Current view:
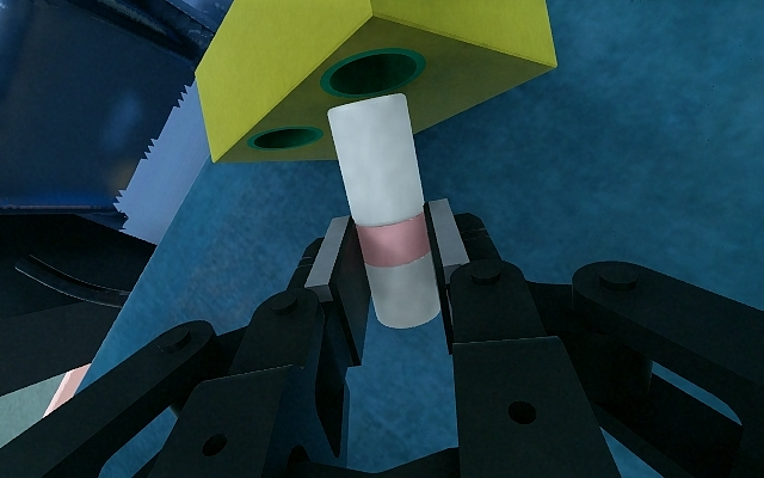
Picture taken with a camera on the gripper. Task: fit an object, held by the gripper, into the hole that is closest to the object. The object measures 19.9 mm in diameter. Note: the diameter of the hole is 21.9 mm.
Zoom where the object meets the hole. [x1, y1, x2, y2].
[180, 0, 600, 420]
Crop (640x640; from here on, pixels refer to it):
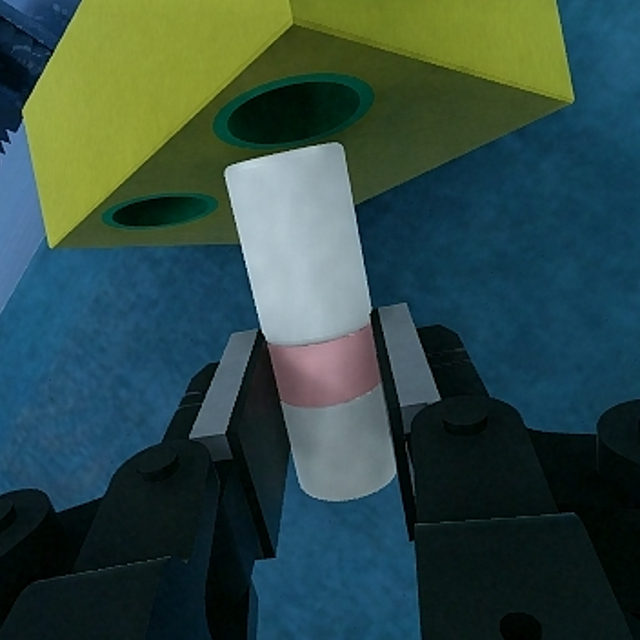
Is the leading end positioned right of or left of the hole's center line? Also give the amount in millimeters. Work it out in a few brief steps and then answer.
Leading end at [282, 154], hole at [293, 116]
Gap along the axis ≈ 5.7 mm
Pushed straight in, it lands at [275, 120]
Its miss has a component of 18.5 px left
Scale that way ≈ 6.12 px/mm
Offset = 18.5 / 6.12 = 3.0 mm
So: left, 3.0 mm
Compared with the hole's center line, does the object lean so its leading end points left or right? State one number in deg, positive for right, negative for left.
-1
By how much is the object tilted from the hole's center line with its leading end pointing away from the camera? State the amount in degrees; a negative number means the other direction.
-17
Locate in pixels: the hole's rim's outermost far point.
[297, 140]
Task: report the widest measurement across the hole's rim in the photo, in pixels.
136 px
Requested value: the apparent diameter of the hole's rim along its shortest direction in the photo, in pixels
56 px
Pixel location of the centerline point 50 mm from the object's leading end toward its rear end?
[339, 428]
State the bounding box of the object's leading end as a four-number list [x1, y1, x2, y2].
[222, 141, 342, 167]
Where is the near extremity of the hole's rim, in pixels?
[289, 84]
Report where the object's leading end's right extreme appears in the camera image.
[342, 141]
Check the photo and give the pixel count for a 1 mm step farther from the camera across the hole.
2.5
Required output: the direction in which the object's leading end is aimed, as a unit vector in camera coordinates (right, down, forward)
[-0.20, -0.93, -0.31]
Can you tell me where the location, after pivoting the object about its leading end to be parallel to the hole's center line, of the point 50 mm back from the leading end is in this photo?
[340, 454]
